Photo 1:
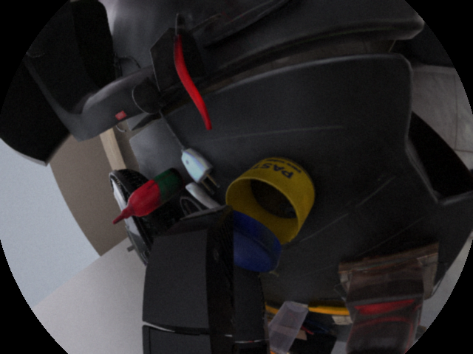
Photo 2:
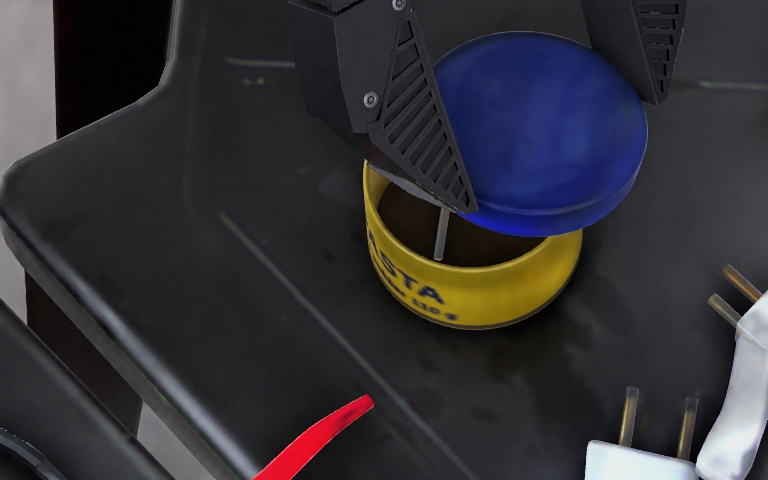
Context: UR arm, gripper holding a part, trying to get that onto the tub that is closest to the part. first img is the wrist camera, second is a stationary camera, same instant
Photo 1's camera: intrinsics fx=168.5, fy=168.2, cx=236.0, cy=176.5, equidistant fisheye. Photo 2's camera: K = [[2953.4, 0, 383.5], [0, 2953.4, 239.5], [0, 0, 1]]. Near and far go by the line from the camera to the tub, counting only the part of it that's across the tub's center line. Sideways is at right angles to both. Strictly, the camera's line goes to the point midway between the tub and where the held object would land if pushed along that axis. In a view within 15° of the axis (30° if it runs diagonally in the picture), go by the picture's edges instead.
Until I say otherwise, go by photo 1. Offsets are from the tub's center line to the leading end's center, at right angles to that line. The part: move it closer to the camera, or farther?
Closer
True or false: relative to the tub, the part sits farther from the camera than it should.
True
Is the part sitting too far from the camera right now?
Yes
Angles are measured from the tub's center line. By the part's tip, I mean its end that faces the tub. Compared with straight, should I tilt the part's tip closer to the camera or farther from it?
Farther from the camera.
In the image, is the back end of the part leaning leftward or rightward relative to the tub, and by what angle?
Rightward, 9°
